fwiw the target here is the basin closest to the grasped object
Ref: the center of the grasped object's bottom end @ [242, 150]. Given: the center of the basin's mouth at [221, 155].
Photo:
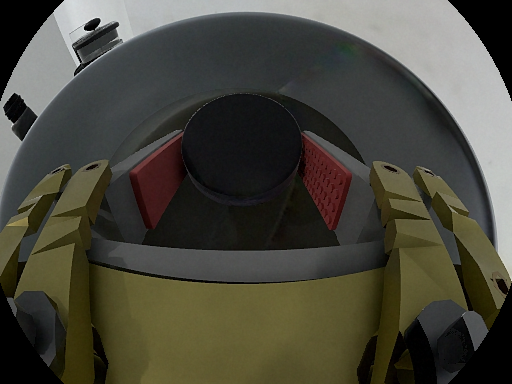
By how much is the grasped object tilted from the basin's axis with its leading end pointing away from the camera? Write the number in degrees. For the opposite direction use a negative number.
9
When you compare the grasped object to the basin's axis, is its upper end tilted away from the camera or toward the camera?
toward
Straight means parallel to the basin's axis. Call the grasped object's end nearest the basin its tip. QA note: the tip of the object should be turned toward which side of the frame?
Left
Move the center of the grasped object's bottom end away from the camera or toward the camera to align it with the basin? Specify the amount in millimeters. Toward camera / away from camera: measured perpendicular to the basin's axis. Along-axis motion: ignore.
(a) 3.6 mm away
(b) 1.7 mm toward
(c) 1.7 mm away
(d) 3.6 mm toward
a
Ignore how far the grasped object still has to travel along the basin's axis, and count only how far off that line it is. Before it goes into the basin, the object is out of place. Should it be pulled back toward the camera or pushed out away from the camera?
Pushed out
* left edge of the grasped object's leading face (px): [186, 158]
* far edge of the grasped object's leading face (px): [236, 108]
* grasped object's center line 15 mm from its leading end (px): [241, 134]
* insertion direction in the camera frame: [-0.04, 0.43, 0.90]
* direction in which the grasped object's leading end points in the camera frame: [-0.04, 0.29, 0.96]
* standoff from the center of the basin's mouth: 6.7 mm
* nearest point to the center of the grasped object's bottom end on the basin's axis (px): [220, 147]
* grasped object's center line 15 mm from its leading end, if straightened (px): [241, 130]
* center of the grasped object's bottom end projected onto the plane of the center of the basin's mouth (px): [242, 157]
